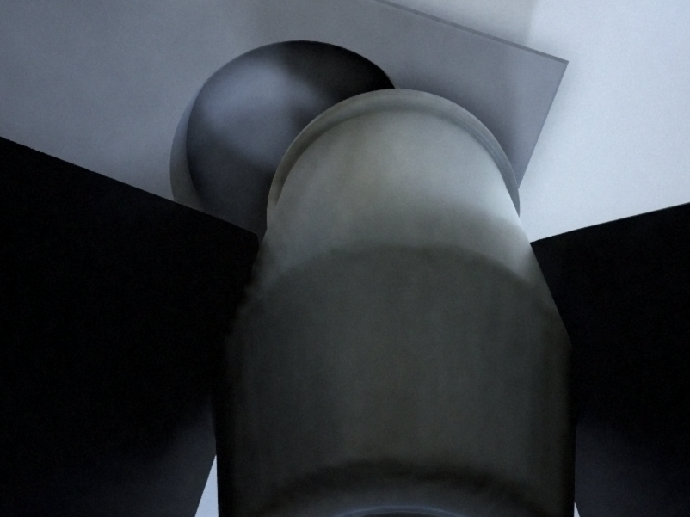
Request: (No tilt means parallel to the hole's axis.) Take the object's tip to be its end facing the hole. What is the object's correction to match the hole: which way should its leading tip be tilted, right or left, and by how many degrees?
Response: Left, 9 degrees
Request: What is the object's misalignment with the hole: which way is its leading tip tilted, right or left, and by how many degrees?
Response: Right, 9 degrees
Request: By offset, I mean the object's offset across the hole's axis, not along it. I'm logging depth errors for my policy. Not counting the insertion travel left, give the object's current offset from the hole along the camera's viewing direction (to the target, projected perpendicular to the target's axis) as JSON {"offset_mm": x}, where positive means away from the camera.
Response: {"offset_mm": 10.3}
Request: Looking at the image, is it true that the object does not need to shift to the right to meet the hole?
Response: Yes
